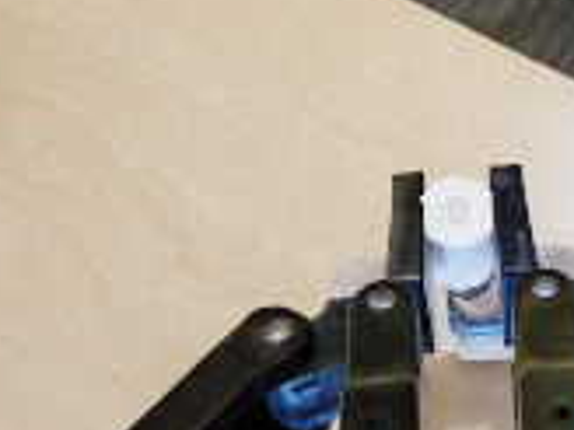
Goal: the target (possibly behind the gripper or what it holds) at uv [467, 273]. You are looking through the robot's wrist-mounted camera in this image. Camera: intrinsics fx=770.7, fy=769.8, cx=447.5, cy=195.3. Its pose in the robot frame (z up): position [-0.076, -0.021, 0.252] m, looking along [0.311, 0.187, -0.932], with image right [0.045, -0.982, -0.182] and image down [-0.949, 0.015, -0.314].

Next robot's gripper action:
Swing the held object's top 8 degrees left and 5 degrees down in the image, pivoting on its bottom. Shift the held object 4 mm down in the image. Then guide it straight on.

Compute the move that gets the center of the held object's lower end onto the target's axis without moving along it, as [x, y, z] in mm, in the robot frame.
[-3.6, -0.9, 0.0]

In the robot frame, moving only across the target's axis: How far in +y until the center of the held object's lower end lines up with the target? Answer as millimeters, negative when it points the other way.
-1

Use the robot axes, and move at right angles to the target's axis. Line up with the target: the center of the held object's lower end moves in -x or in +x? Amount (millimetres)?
4 mm -x

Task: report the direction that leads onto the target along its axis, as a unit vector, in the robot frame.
[0.00, 0.00, -1.00]

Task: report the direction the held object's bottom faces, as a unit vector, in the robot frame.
[-0.10, 0.13, -0.99]
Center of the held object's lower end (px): (461, 254)
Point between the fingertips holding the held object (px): (458, 200)
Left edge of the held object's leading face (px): (425, 254)
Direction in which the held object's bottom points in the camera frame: [0.04, 0.41, 0.91]
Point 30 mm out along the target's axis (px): (445, 242)

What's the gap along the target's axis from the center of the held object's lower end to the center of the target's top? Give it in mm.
Unclear from this far: roughly 0 to 12 mm. A closer look would help.
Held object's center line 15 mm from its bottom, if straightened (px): (450, 238)
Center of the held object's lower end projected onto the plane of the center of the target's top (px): (464, 259)
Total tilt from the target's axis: 10 degrees
